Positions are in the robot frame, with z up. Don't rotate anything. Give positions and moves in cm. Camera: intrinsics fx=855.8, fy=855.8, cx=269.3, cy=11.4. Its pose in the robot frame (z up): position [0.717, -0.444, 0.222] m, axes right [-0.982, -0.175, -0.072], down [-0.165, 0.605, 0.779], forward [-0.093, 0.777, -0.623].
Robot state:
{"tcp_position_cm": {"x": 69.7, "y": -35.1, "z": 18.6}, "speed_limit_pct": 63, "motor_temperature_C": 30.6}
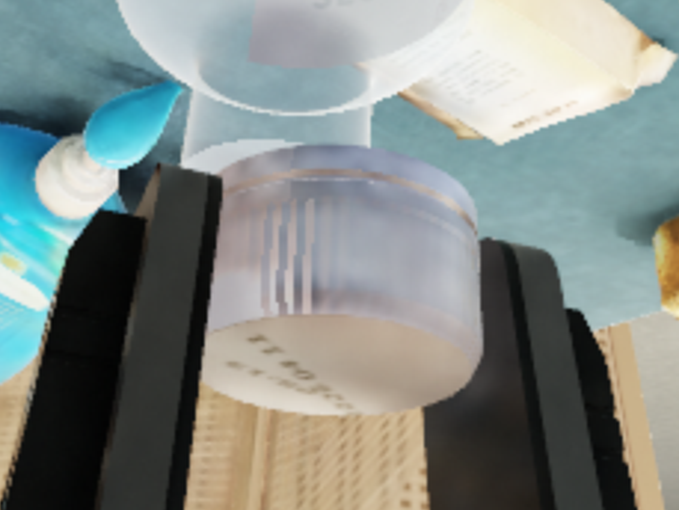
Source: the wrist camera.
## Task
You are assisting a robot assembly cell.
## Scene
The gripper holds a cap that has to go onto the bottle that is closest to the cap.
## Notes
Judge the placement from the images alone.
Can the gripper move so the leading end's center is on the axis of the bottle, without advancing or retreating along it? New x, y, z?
{"x": 70.3, "y": -34.1, "z": 18.6}
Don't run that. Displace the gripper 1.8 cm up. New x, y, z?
{"x": 69.7, "y": -35.1, "z": 20.4}
